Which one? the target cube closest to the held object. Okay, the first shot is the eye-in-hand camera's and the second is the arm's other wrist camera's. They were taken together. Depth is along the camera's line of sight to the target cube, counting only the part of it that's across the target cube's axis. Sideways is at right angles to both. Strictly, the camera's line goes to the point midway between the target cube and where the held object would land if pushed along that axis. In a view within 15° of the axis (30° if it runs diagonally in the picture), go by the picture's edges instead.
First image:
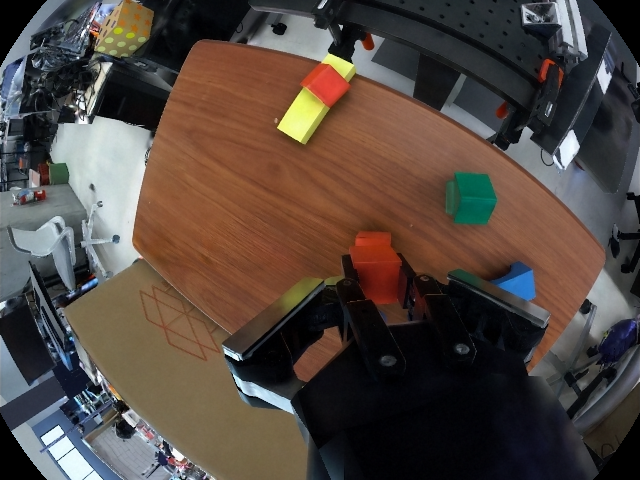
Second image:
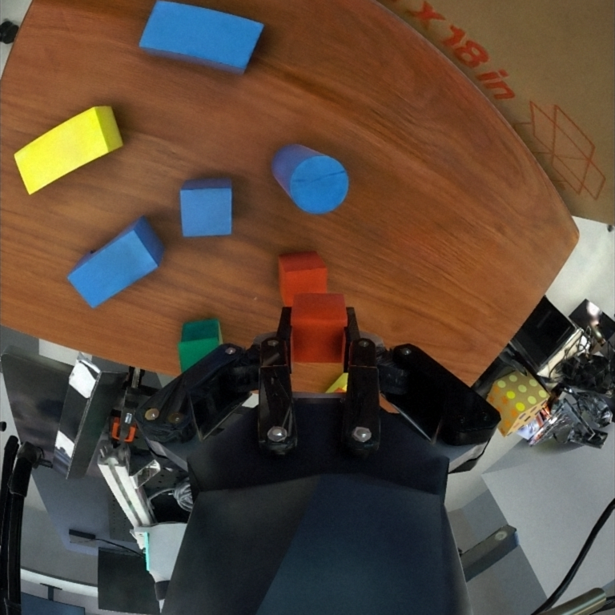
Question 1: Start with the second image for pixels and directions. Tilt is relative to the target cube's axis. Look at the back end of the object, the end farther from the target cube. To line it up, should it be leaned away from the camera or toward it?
Away
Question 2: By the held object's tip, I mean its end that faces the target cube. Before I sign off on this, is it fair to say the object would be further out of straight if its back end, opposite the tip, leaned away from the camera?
No
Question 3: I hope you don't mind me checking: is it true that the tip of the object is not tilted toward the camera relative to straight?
Yes
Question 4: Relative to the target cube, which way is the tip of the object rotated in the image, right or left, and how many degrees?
Right, 12 degrees
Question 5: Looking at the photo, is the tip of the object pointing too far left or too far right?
It's pointing too far right.
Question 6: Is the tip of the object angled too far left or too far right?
Too far right
